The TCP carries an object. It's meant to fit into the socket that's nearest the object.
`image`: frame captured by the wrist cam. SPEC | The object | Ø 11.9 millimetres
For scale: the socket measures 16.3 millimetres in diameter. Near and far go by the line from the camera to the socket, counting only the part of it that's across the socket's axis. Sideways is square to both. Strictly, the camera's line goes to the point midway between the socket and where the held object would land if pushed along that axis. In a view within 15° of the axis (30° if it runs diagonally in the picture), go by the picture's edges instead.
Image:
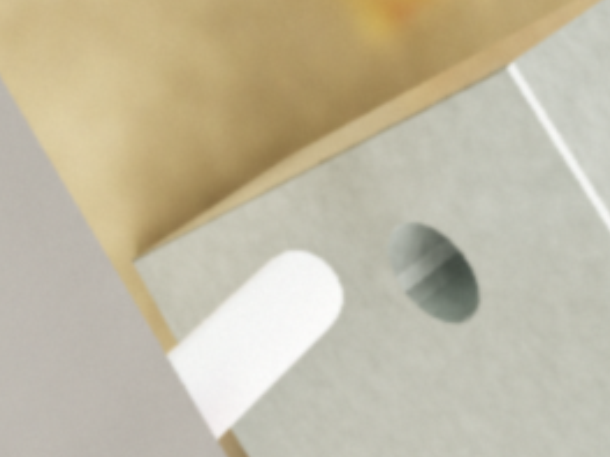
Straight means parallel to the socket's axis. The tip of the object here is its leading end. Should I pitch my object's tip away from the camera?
No.
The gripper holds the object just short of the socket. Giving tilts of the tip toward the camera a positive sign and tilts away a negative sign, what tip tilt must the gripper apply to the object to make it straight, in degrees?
+14°
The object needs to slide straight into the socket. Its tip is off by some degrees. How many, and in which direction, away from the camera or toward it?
14 degrees, away from the camera.
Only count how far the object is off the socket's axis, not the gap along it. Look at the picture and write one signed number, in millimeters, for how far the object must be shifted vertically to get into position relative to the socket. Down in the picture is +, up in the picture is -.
+9 mm
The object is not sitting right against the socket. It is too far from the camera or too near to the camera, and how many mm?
Too far from the camera, by 1 mm.
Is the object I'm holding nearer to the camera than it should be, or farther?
It's farther than it should be.
